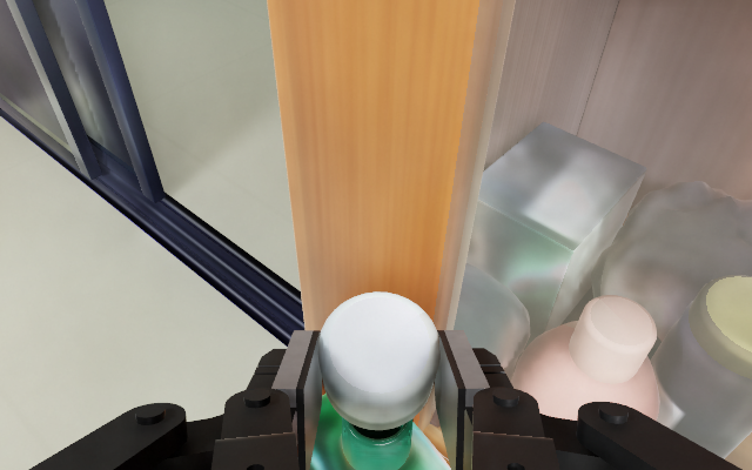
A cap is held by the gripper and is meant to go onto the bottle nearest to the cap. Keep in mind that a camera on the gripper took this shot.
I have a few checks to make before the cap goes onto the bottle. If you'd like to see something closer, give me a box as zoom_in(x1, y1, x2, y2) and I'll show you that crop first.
zoom_in(260, 220, 510, 470)
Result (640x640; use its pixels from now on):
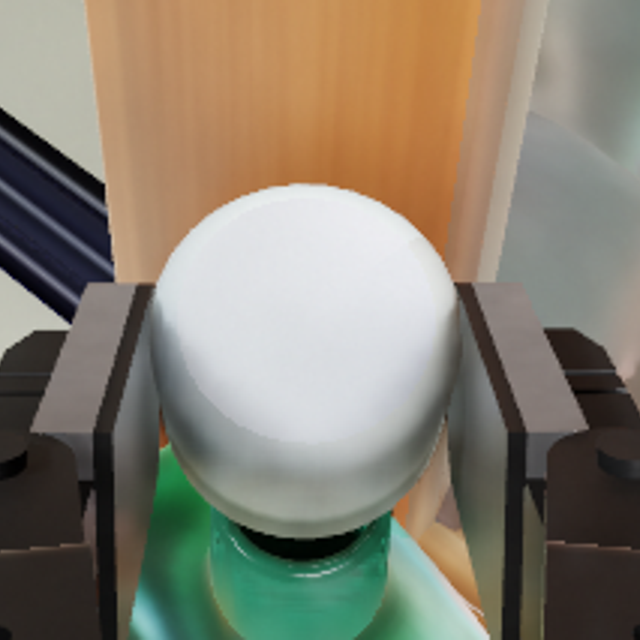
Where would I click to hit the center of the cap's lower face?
(303, 394)
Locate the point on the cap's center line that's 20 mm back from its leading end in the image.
(305, 329)
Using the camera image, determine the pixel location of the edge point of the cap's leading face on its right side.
(443, 400)
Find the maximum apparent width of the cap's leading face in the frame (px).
281 px
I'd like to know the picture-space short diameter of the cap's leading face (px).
272 px
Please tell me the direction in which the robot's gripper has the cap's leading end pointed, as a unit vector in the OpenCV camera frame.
[-0.01, 0.52, 0.85]
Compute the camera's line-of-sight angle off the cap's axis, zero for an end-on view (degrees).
18 degrees
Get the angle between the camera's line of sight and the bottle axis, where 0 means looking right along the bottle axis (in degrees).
28 degrees
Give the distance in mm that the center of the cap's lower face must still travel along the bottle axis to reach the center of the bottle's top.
21 mm
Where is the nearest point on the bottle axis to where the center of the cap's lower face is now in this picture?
(305, 395)
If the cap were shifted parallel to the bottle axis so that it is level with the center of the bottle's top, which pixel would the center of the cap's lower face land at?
(299, 488)
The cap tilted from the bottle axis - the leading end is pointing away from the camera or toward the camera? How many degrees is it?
Away, 13 degrees
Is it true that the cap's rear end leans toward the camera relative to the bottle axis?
Yes
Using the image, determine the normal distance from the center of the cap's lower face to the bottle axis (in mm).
0 mm
